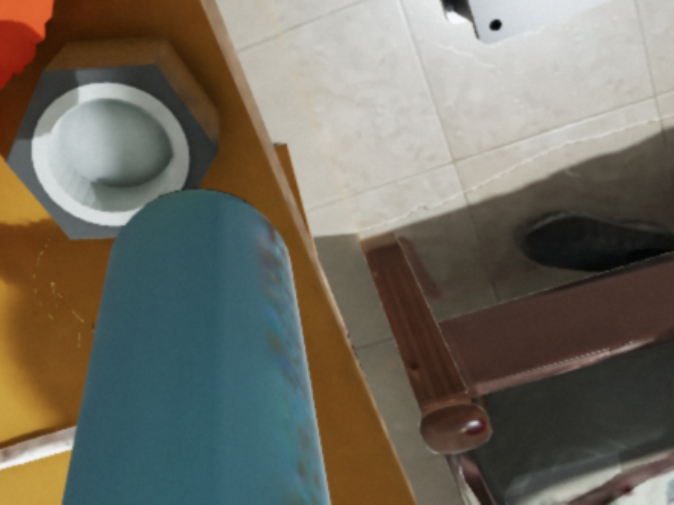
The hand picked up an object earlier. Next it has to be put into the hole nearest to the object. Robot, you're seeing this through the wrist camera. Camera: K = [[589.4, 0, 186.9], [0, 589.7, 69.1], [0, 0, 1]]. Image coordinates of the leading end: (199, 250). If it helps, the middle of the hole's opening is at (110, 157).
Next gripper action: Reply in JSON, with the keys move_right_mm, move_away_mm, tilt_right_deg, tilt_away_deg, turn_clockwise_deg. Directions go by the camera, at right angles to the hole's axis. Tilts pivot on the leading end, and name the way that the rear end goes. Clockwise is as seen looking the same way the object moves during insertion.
{"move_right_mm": -32.0, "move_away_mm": 20.0, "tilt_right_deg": -2, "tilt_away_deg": -6, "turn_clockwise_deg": 0}
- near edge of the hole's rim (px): (121, 99)
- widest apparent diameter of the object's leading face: 156 px
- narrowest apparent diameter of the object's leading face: 122 px
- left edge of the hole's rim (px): (47, 144)
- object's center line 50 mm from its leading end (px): (196, 454)
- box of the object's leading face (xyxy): [121, 186, 277, 308]
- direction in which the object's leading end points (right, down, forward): [0.03, -0.42, 0.91]
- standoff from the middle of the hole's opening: 74.5 mm
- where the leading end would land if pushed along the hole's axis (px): (204, 127)
